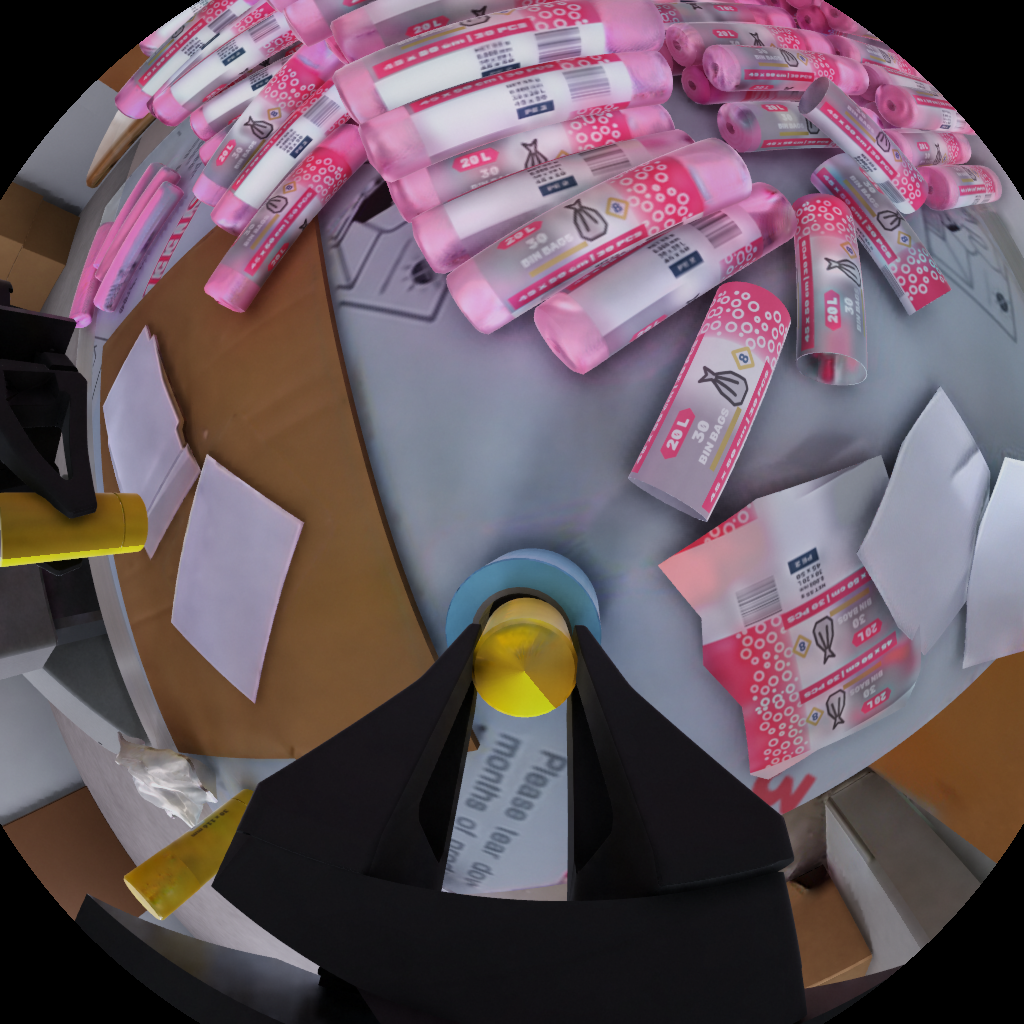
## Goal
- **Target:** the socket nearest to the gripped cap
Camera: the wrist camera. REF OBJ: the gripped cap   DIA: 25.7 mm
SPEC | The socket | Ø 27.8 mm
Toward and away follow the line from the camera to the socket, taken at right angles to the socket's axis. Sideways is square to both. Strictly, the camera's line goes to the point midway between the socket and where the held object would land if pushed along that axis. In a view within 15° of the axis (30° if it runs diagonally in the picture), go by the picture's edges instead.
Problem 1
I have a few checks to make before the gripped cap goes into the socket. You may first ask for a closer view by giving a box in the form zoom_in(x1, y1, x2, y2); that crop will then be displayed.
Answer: zoom_in(420, 550, 590, 720)
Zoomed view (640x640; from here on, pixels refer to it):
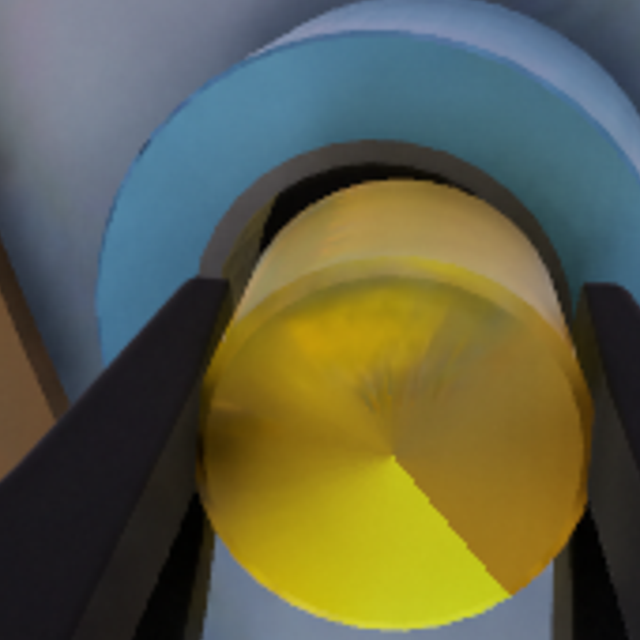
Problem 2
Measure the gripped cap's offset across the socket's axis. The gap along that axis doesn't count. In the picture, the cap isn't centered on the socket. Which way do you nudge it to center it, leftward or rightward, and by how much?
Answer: Leftward, 1.8 mm
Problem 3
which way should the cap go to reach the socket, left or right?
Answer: left
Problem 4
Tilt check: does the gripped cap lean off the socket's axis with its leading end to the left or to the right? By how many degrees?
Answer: Left, 5°
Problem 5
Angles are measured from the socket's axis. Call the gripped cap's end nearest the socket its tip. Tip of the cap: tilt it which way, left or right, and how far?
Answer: 5° to the right
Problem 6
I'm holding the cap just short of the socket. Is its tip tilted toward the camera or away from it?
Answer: Away from the camera.
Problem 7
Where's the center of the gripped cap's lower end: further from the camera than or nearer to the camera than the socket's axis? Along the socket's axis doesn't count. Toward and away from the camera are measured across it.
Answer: Nearer
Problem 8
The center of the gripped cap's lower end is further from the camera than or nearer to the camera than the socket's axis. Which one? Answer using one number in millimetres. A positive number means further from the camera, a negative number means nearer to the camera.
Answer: -1.0
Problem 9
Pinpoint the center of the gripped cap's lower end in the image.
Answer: [400, 334]
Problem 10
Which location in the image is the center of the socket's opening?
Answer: [380, 327]
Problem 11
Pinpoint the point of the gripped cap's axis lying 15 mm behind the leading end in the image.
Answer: [397, 390]
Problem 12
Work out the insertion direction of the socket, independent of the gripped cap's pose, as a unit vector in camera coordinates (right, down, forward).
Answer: [0.18, -0.01, 0.98]
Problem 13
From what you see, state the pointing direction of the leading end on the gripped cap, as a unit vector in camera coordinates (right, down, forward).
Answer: [0.05, 0.04, 1.00]
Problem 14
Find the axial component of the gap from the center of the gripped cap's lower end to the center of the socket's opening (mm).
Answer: 2.2 mm
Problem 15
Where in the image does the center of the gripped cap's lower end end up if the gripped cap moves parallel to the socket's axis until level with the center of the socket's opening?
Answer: [404, 326]
